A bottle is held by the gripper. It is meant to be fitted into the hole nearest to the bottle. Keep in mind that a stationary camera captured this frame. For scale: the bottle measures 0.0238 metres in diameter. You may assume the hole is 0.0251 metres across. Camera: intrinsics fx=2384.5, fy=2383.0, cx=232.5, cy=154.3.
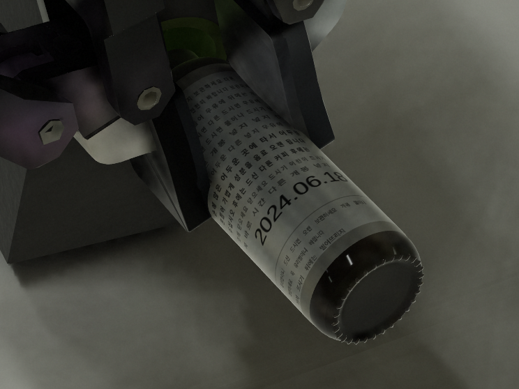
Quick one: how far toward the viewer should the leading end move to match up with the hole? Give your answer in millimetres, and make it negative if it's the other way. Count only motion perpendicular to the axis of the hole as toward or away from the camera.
-2
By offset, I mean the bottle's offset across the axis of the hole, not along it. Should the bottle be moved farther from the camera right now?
Yes
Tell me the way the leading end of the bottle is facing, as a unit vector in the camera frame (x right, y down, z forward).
[-0.56, -0.57, 0.60]
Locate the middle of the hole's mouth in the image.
(159, 72)
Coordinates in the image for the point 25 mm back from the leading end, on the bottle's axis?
(236, 153)
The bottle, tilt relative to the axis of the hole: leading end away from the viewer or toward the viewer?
Away
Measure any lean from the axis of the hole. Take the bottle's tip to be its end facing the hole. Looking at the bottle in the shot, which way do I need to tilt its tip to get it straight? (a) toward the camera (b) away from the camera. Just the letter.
a
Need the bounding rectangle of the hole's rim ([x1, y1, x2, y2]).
[102, 27, 216, 116]
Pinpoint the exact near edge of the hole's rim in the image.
(140, 40)
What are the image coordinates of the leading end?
(166, 82)
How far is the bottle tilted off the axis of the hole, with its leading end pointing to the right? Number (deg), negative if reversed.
-10
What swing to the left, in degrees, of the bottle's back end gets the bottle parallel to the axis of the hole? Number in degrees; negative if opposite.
10
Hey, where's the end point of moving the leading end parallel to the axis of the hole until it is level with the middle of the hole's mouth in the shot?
(158, 68)
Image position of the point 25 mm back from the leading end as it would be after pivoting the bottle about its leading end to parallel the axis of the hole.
(220, 171)
